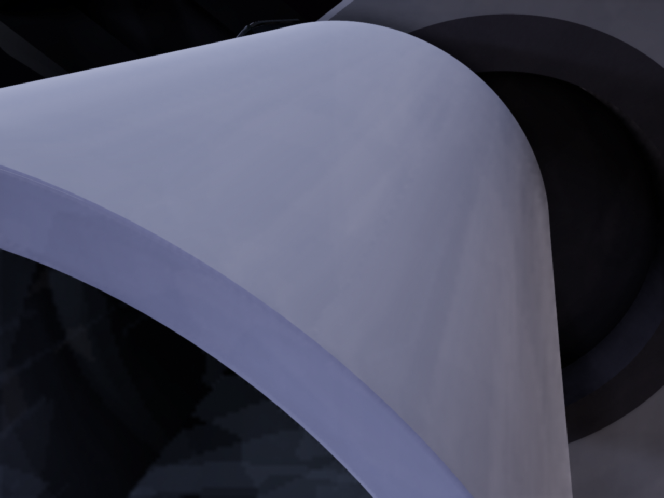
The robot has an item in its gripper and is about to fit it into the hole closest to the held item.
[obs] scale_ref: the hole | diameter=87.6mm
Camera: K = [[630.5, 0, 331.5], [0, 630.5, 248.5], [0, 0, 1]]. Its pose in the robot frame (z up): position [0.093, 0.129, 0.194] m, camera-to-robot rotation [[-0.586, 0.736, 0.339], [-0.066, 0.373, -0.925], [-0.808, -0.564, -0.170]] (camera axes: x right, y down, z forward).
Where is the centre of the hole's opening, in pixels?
[483, 268]
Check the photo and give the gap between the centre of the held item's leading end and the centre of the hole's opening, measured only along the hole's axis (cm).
1.07
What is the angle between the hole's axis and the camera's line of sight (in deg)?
25.3
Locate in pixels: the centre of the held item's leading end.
[339, 231]
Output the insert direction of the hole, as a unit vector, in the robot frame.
[0.00, -1.00, 0.00]
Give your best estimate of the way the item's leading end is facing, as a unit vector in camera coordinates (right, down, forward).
[0.28, -0.39, 0.88]
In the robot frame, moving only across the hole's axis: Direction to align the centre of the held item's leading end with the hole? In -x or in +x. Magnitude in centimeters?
0.92 cm -x
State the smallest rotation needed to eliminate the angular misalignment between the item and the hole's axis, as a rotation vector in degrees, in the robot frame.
[-9, 0, 9]
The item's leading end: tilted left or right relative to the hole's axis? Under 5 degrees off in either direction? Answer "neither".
right
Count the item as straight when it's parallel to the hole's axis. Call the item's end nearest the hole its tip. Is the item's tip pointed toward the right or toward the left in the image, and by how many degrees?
Toward the right, 12.6°
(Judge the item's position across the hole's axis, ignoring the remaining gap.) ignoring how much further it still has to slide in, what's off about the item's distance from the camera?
it's too close
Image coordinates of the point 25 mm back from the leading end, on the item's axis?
[301, 283]
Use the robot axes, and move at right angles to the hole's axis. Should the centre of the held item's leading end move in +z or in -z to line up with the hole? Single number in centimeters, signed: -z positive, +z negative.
+3.36
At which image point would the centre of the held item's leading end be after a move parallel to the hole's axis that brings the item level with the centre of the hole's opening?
[342, 214]
